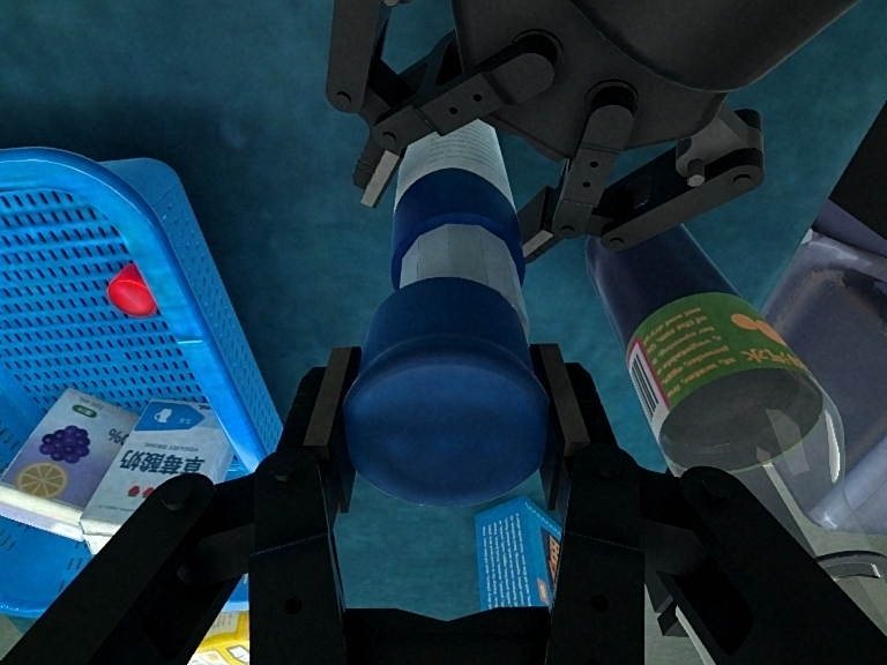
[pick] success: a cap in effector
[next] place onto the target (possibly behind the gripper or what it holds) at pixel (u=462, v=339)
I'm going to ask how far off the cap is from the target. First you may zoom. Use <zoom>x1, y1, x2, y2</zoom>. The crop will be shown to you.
<zoom>240, 160, 580, 500</zoom>
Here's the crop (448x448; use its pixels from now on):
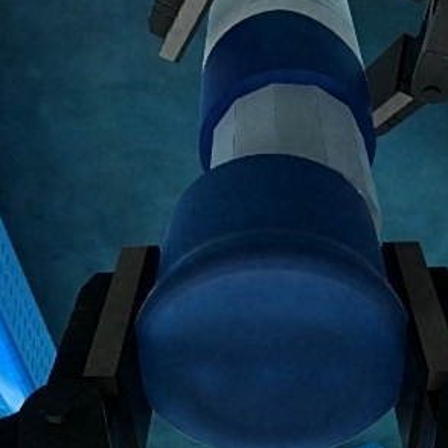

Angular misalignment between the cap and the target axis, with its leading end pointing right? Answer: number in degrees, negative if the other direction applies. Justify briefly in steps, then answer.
Leading end at x=271, y=245
30 mm back along its center line: x=272, y=342
If it were straight, that would be at x=273, y=351
The difference has a component of 1.0 px left
At about 5.51 px/mm, that's 1.0 / 5.51 = 0.2 mm
Its back end leans asin(0.2 / 30) = 0° that way
=> 0

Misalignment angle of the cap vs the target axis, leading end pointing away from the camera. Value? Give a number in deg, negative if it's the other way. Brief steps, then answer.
Leading end at x=271, y=245
30 mm back along its center line: x=272, y=342
If it were straight, that would be at x=273, y=351
The difference has a component of 8.4 px toward the camera
At about 3.73 px/mm, that's 8.4 / 3.73 = 2.3 mm
Its back end leans asin(2.3 / 30) = 4° that way, so its leading end points away from the camera
=> 4

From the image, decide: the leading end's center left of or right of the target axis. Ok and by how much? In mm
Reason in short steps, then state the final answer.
Leading end at x=271, y=245, target at x=292, y=235
Gap along the axis ≈ 3.6 mm
Pushed straight on, it lands at x=270, y=235
Its miss has a component of 22.1 px left
Scale that way ≈ 4.53 px/mm
Offset = 22.1 / 4.53 = 4.9 mm
=> Left, 4.9 mm

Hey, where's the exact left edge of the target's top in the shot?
x=203, y=239

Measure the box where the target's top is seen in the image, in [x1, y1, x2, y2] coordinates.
[204, 160, 382, 299]

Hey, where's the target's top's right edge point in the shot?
x=382, y=231

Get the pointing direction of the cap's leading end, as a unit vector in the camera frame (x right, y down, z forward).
[0.00, -0.56, 0.83]
